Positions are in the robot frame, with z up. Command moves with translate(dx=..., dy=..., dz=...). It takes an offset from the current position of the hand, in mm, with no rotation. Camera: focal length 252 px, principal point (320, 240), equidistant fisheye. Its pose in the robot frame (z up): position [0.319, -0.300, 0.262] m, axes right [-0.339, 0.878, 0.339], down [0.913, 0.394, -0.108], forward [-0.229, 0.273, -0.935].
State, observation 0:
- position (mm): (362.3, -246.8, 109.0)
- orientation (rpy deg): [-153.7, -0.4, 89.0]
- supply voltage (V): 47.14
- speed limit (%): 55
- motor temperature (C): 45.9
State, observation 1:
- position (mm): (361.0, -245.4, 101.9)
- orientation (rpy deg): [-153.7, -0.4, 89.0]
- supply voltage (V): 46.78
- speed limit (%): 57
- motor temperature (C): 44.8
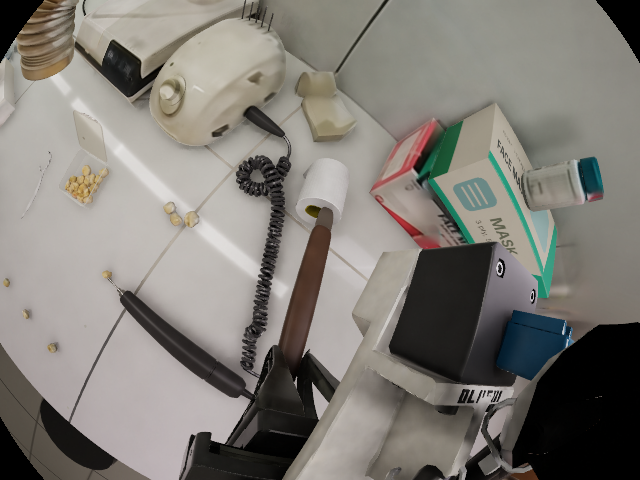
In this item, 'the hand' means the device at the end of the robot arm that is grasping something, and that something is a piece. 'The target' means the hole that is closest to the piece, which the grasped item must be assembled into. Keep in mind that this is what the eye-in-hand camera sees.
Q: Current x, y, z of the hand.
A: (361.0, -245.4, 101.9)
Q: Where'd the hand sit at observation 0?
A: (362.3, -246.8, 109.0)
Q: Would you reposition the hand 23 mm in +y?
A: translate(dx=0.0, dy=23.0, dz=0.0)
